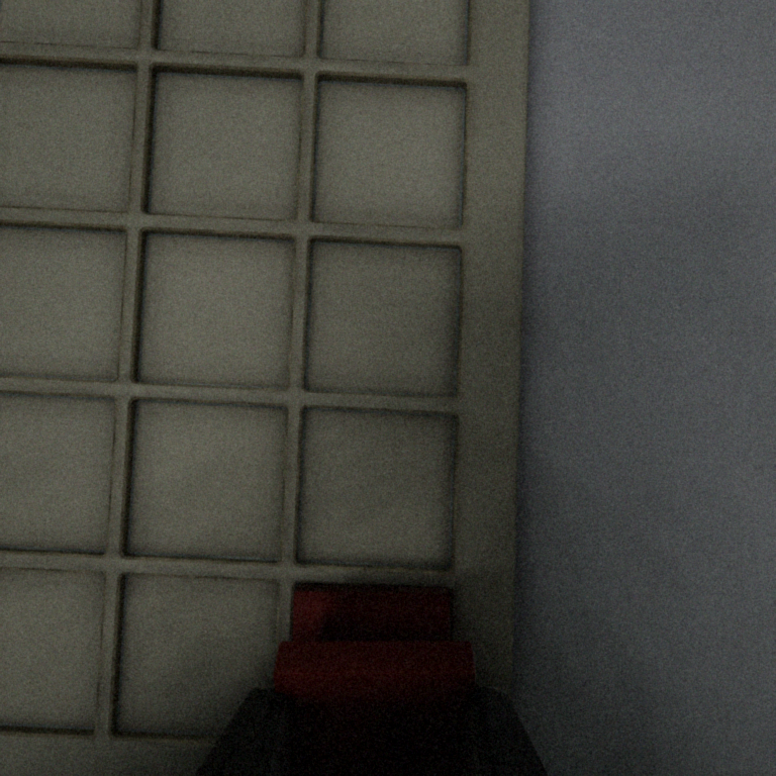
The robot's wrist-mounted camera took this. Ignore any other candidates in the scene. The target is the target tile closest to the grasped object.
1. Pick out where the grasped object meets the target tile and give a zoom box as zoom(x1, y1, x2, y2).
zoom(270, 486, 560, 776)
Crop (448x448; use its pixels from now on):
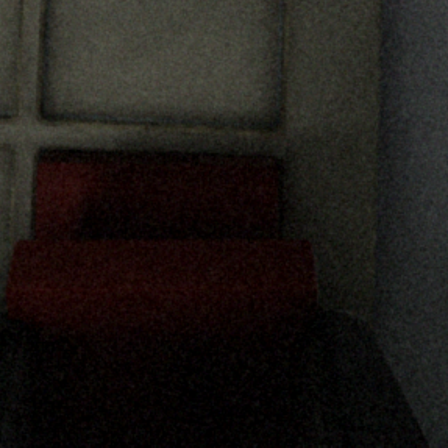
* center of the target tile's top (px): x=155, y=287
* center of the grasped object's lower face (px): x=165, y=338
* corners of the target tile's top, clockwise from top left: x=36, y=160, x=279, y=165, x=276, y=416, x=28, y=412
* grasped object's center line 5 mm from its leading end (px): x=164, y=389
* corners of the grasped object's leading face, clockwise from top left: x=13, y=238, x=312, y=237, x=301, y=428, x=35, y=427
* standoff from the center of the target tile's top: 15.9 mm
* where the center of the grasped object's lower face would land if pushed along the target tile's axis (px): x=166, y=282
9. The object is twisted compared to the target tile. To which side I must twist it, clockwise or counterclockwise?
Clockwise
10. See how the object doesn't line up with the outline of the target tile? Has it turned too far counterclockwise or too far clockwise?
counterclockwise
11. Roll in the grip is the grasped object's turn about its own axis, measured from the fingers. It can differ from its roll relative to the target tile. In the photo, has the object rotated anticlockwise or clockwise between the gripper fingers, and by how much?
It has rotated 2.0° anticlockwise between the fingers.
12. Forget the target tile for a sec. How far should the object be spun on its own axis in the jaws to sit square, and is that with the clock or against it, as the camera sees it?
2.0 degrees with the clock
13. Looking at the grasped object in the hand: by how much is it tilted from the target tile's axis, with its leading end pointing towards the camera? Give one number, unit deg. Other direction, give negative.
+32.4
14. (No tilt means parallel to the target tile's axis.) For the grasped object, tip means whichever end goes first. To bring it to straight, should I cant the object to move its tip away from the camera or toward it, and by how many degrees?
Tip away from the camera, 32.4°
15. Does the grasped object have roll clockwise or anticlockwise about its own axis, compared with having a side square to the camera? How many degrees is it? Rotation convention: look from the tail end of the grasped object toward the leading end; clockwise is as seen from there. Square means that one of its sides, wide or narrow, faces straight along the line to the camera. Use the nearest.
anticlockwise, 2.1°
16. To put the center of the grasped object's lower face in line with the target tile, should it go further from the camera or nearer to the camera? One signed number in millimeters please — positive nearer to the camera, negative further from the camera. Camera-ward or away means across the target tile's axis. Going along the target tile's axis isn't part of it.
-0.6
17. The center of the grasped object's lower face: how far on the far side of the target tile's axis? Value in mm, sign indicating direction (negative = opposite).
-0.6
